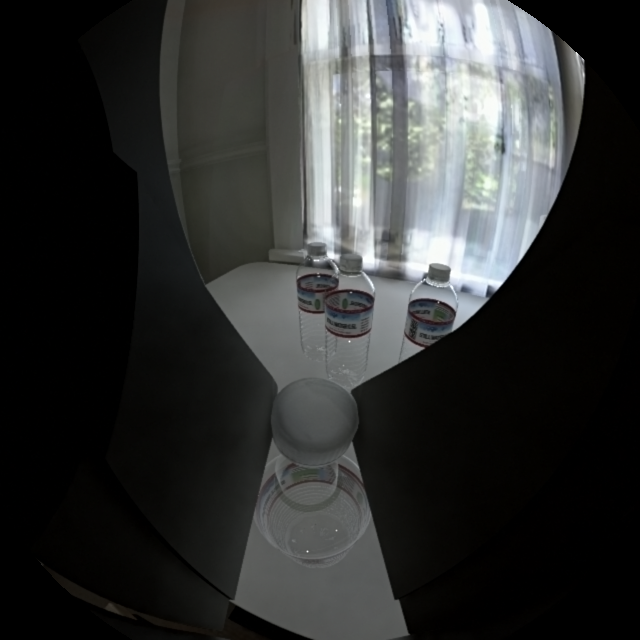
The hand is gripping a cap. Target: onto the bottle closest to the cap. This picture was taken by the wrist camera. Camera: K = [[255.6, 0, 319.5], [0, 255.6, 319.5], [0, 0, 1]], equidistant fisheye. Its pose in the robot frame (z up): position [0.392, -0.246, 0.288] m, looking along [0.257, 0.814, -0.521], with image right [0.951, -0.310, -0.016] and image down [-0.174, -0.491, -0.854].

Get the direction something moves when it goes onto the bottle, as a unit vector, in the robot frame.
[0.00, 0.00, -1.00]
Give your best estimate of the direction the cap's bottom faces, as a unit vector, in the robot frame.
[-0.06, 0.17, -0.98]
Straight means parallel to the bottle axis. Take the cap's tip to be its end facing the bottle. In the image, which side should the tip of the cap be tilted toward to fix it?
Right
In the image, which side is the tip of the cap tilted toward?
Left
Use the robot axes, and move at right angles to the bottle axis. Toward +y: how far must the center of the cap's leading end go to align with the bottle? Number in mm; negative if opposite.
-6
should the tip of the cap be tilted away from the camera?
no
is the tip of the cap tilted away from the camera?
yes
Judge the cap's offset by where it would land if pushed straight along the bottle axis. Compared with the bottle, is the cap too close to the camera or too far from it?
Too far
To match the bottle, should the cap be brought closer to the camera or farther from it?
Closer
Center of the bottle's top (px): (308, 479)
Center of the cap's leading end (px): (312, 430)
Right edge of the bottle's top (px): (343, 476)
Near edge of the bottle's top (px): (311, 511)
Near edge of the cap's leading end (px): (315, 467)
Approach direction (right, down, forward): [0.02, 0.85, 0.52]
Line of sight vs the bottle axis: 23°
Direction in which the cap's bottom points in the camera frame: [-0.10, 0.76, 0.64]
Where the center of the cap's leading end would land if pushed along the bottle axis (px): (314, 466)
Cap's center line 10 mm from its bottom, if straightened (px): (311, 413)
